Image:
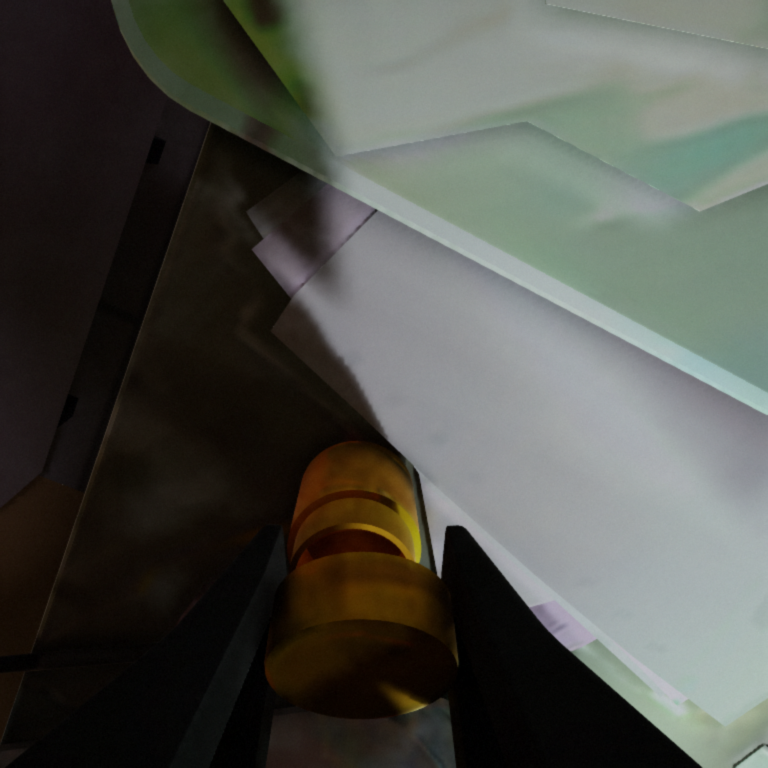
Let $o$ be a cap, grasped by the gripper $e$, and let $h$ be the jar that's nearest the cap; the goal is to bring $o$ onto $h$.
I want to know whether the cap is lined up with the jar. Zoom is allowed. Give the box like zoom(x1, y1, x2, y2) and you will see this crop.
zoom(170, 390, 540, 760)
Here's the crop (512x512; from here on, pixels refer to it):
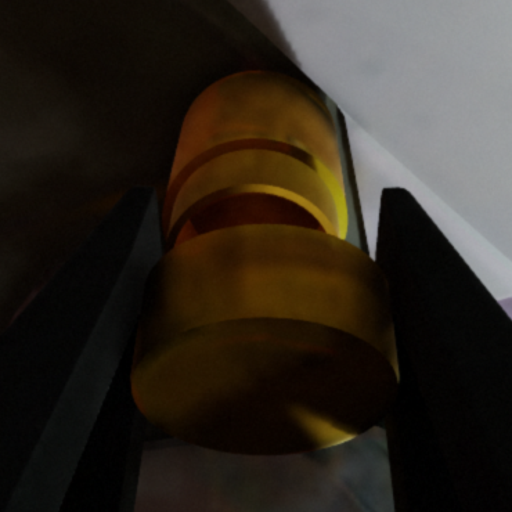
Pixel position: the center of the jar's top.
(253, 263)
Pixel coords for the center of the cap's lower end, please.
(266, 301)
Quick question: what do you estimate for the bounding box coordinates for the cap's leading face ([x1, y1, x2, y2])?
[143, 223, 389, 367]
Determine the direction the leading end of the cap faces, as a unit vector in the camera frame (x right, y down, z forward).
[-0.01, -0.60, 0.80]
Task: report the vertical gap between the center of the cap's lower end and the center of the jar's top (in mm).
16.8 mm
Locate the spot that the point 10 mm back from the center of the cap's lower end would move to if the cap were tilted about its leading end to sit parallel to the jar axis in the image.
(265, 363)
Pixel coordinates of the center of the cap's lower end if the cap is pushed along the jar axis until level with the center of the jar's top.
(268, 220)
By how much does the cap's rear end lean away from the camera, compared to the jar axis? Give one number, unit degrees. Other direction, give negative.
20
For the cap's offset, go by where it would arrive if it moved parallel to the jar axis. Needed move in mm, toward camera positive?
-6.7 mm
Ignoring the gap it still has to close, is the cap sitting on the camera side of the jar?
Yes
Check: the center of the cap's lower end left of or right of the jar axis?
Right
